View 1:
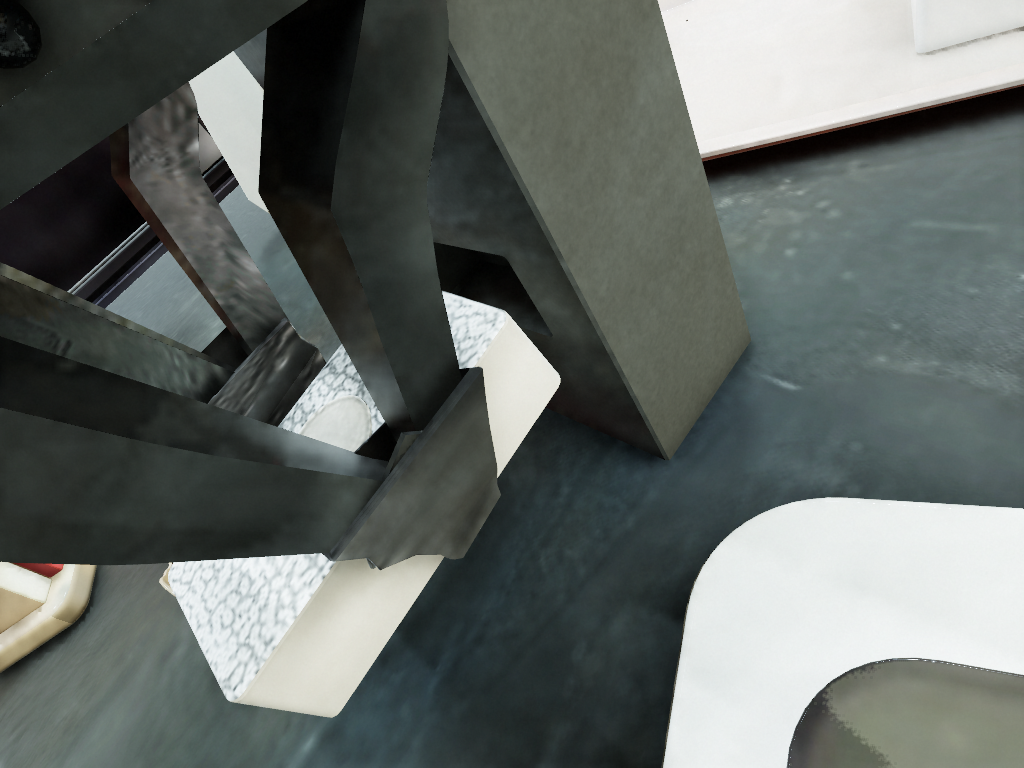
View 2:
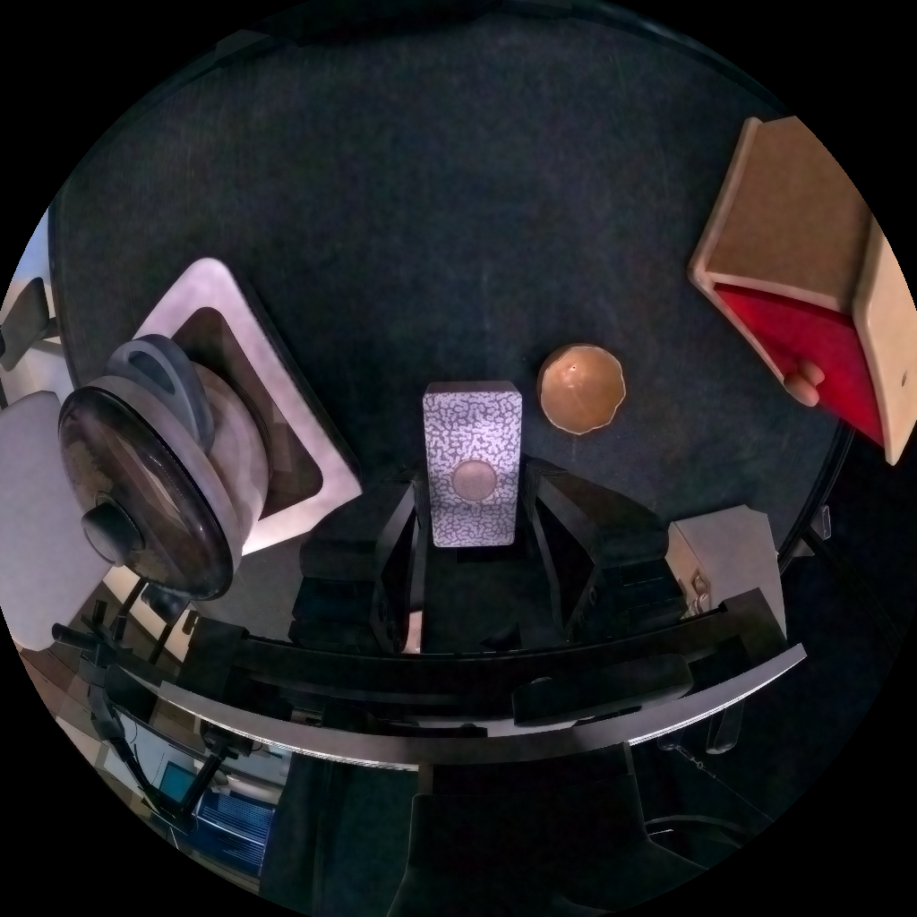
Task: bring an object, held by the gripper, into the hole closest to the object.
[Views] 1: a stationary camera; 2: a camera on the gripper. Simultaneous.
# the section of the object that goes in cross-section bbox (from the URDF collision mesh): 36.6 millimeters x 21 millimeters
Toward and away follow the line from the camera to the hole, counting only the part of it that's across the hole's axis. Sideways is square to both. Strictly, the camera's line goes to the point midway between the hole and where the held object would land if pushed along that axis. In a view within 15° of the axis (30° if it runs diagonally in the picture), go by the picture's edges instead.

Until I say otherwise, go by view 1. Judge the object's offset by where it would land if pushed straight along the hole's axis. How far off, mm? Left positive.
-6 mm
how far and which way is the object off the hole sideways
6 mm right
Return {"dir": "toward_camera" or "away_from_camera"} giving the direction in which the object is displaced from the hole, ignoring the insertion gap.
{"dir": "toward_camera"}
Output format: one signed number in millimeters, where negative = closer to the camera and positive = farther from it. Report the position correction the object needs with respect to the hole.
8
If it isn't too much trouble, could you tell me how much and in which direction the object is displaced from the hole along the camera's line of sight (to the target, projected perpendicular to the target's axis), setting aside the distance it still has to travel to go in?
8 mm toward the camera
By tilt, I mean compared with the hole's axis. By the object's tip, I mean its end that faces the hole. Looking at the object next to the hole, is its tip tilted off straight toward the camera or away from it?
Its tip is tilted off toward the camera.
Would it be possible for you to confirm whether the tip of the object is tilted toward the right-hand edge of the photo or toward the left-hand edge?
It is tilted toward the left-hand edge.
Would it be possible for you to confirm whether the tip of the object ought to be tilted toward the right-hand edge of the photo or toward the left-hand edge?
It ought to be tilted toward the right-hand edge.
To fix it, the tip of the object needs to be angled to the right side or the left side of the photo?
It needs to be angled to the right side.
